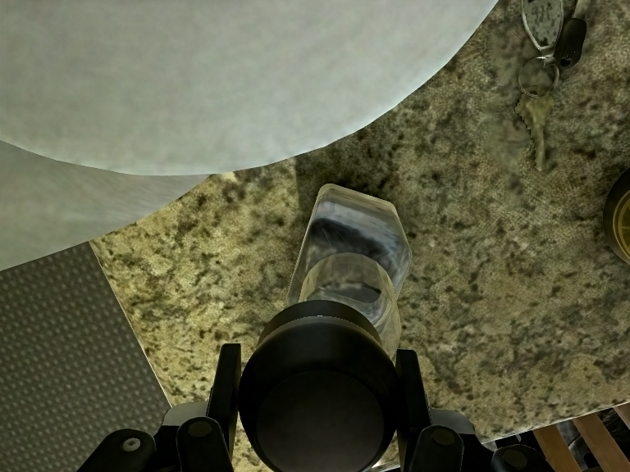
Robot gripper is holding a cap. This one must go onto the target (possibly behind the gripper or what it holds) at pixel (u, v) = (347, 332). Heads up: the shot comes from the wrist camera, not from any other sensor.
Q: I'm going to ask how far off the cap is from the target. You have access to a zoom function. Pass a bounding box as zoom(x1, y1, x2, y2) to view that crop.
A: zoom(180, 182, 470, 472)
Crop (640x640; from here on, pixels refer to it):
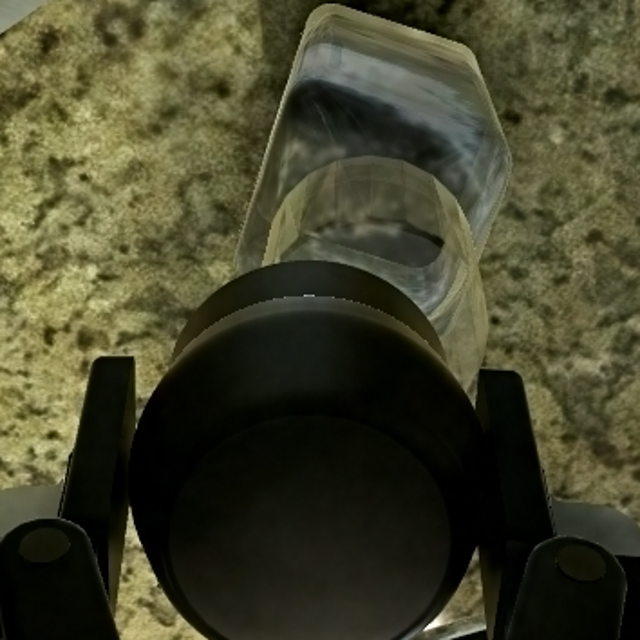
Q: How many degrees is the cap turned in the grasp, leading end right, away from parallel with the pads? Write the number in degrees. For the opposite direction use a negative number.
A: 0
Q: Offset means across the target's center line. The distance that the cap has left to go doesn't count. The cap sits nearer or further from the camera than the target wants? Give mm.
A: Further, 0.8 mm.
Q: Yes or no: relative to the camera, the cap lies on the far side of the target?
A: Yes
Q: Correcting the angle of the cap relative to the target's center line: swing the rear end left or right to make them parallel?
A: Left
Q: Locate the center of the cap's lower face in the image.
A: (308, 390)
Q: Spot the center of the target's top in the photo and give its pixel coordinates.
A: (369, 332)
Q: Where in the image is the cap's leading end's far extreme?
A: (301, 514)
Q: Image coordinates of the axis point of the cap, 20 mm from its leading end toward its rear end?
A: (308, 453)
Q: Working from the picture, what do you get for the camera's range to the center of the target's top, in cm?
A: 23.1 cm
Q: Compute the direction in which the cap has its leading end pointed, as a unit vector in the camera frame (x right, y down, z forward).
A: [0.00, -0.27, 0.96]
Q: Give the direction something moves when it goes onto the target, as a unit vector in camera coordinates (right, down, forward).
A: [0.06, -0.26, 0.96]
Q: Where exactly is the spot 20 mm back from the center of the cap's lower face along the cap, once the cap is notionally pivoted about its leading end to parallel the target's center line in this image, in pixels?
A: (301, 452)
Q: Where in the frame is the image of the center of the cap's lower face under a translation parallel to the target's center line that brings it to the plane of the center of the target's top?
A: (314, 332)
